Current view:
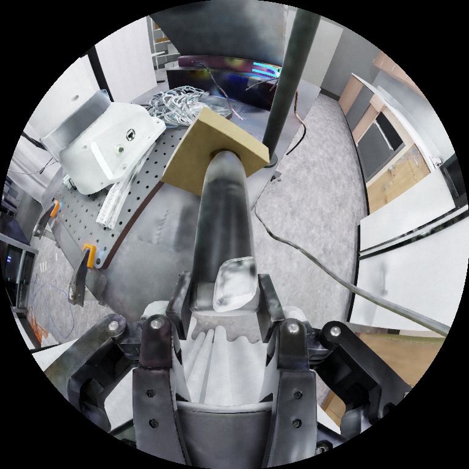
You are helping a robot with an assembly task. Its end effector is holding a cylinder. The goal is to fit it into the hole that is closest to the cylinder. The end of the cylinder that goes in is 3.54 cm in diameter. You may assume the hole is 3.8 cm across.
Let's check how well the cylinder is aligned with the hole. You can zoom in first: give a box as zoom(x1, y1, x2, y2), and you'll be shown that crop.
zoom(140, 90, 320, 270)
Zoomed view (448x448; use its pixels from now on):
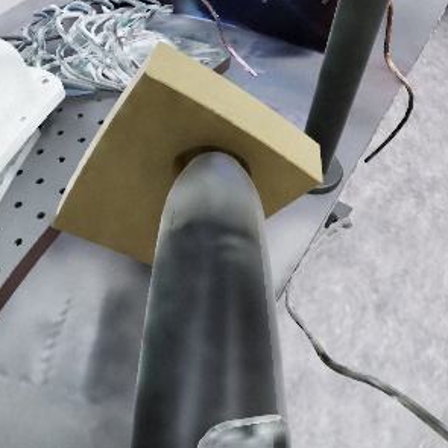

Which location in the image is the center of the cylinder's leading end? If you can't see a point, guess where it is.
(213, 174)

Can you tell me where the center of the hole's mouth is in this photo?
(210, 176)

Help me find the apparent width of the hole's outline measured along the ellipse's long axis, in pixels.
83

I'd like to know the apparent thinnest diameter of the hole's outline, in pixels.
57

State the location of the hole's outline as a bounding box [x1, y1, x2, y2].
[169, 145, 251, 203]

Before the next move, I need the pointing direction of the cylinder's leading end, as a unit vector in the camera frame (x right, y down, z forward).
[-0.03, -0.83, 0.55]

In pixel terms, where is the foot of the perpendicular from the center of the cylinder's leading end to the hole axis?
(209, 181)

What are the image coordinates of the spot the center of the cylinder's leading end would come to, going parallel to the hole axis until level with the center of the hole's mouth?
(214, 170)

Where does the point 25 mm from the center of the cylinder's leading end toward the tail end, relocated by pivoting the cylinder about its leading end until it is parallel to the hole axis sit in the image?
(208, 217)

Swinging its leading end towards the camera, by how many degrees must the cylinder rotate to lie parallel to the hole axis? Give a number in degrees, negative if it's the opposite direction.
15

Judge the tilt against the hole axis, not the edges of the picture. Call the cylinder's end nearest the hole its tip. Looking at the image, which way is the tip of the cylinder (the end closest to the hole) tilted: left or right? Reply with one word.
left

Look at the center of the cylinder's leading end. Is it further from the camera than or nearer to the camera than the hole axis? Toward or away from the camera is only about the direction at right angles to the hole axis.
Nearer

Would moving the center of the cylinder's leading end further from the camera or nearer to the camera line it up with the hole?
Further

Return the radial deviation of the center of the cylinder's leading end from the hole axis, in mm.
5
